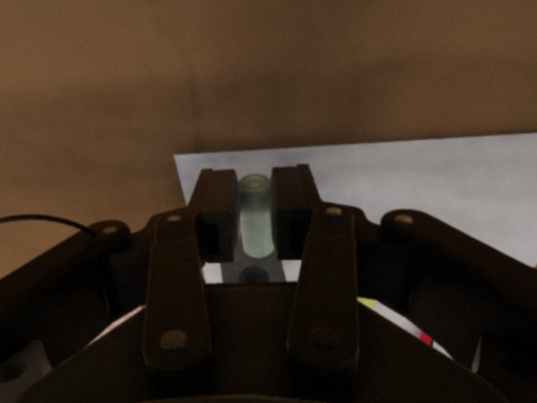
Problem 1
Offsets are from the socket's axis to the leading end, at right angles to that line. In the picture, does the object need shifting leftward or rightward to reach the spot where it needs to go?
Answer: It needs shifting leftward.
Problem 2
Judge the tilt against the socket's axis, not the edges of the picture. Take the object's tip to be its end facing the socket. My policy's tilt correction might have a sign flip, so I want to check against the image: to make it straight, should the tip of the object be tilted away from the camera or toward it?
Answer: The tip should be tilted away from the camera.
